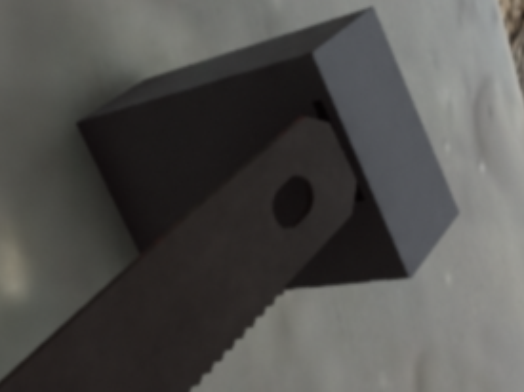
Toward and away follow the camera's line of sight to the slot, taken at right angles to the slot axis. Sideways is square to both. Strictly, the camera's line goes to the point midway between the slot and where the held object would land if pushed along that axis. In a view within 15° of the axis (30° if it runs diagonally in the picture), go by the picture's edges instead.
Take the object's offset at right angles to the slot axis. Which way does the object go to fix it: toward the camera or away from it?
Away from the camera, 11.3 mm.
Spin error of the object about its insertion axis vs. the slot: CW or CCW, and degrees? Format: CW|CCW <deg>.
CW 4
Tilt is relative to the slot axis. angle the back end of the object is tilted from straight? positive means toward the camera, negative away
-13°
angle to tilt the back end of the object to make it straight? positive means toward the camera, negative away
+13°
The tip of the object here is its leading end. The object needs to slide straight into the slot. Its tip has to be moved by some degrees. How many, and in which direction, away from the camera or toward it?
13 degrees, away from the camera.
